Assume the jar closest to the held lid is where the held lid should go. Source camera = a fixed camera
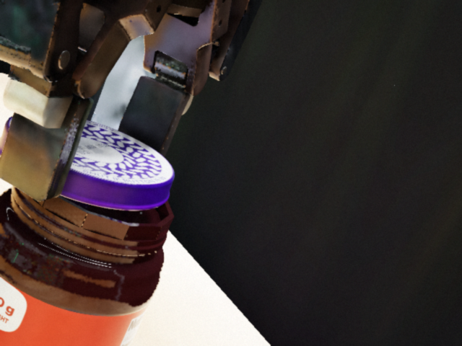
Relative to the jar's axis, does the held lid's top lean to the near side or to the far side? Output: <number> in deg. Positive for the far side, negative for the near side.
-1
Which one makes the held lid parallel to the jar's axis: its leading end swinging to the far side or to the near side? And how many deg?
Near side, 1 deg
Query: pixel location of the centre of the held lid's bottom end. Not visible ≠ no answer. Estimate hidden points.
(86, 168)
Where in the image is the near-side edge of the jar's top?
(91, 214)
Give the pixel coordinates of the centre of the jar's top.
(102, 186)
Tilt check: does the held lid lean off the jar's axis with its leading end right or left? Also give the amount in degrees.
Right, 4 deg
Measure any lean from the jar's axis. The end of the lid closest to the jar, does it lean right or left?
It leans right.
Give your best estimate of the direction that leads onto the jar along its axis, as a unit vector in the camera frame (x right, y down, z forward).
[-0.42, 0.87, 0.25]
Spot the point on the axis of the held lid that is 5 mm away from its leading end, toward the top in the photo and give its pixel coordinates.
(90, 157)
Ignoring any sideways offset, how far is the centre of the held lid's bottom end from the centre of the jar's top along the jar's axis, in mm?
3.5 mm
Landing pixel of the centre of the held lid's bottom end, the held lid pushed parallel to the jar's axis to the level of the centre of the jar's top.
(82, 176)
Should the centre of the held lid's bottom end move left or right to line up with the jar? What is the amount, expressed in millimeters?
Right, 8.0 mm
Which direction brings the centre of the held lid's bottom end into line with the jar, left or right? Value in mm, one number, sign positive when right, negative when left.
+8.0
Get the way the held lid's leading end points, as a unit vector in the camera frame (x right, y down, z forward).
[-0.36, 0.89, 0.27]
